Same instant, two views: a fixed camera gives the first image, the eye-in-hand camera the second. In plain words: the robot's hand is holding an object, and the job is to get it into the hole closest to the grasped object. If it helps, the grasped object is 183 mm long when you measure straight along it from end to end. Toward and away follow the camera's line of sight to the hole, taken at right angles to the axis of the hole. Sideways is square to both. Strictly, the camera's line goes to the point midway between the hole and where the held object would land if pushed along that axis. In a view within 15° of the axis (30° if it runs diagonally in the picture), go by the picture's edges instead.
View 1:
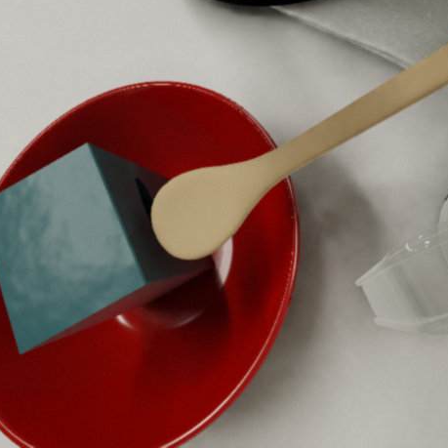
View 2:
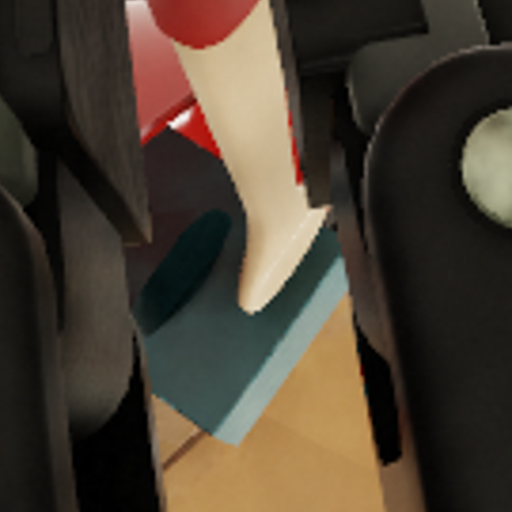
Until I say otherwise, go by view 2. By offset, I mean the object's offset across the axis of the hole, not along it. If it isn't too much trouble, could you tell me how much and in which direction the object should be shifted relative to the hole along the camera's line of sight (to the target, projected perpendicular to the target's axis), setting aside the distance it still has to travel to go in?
11.2 mm away from the camera
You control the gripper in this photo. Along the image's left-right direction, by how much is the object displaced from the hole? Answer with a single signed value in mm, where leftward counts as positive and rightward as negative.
-22.0 mm
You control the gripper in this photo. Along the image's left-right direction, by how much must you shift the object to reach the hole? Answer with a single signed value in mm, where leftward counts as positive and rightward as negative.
+22.0 mm
